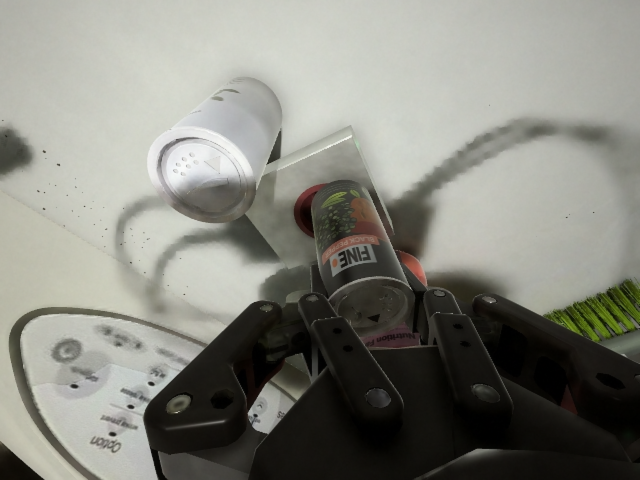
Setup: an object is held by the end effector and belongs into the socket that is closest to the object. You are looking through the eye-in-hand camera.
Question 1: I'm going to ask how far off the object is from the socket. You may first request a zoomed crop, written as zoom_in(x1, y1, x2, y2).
zoom_in(190, 120, 470, 400)
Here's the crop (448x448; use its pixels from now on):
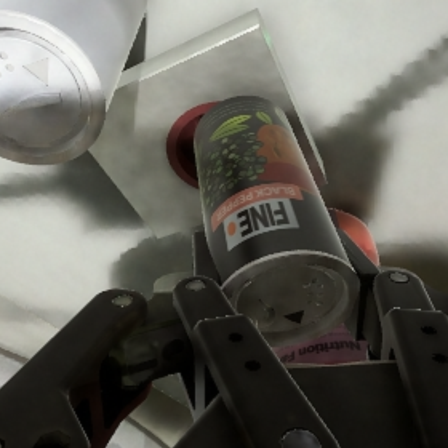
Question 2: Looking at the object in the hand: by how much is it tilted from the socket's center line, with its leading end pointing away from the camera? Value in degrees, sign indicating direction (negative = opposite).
1
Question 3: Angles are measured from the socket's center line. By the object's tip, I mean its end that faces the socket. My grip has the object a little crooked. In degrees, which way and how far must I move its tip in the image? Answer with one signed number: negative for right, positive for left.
-8°
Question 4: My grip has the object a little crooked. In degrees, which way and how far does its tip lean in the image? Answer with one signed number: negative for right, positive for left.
8°
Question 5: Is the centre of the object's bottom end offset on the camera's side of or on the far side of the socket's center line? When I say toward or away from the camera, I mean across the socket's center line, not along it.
camera's side
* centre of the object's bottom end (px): (241, 138)
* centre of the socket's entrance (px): (222, 151)
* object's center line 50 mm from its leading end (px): (263, 218)
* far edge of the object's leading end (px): (240, 177)
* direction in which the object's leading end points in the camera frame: [-0.09, -0.63, 0.77]
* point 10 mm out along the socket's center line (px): (221, 164)
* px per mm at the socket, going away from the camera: 1.8
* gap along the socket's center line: 4.6 mm
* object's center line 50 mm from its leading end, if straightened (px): (242, 220)
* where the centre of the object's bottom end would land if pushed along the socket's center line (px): (241, 132)
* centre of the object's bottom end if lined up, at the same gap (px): (222, 157)
